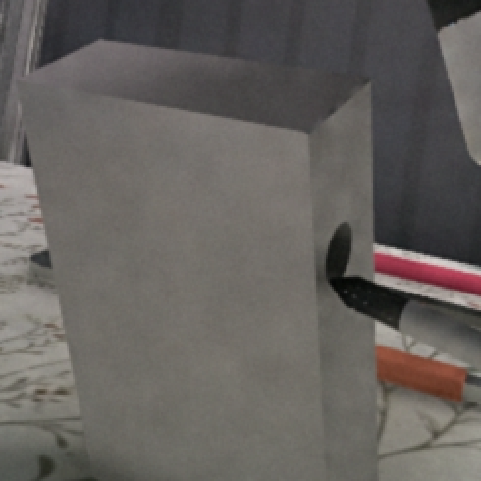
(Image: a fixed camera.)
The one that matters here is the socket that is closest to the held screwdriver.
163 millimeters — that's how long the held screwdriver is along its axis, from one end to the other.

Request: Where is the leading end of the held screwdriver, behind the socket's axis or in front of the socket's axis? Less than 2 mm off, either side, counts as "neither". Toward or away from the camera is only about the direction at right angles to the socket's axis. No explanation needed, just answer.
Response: neither
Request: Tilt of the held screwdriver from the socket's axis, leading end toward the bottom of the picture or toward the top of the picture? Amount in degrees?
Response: Up, 9°
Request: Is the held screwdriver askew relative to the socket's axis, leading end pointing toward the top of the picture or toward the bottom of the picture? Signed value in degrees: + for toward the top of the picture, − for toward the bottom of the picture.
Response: 9
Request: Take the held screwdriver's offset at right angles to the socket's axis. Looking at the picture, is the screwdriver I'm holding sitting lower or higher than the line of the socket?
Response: lower
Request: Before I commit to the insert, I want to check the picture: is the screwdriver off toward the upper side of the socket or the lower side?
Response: It's off toward the lower side in the picture.
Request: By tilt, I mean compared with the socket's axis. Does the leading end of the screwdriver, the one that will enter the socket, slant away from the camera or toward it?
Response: away
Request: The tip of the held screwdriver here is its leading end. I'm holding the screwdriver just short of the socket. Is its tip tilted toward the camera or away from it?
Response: Away from the camera.
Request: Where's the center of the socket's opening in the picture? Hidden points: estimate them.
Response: (339, 253)
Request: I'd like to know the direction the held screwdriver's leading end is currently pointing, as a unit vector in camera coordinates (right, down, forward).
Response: [-0.78, -0.26, 0.57]
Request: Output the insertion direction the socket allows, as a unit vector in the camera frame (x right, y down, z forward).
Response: [-0.86, -0.14, 0.48]
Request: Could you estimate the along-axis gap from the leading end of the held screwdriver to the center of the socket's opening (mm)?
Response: 0.1 mm
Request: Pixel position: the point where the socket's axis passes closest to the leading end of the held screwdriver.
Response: (339, 253)
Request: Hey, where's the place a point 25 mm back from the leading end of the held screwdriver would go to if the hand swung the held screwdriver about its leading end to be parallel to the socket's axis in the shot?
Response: (476, 320)
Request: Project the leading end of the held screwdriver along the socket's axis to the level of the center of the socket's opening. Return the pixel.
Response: (329, 280)
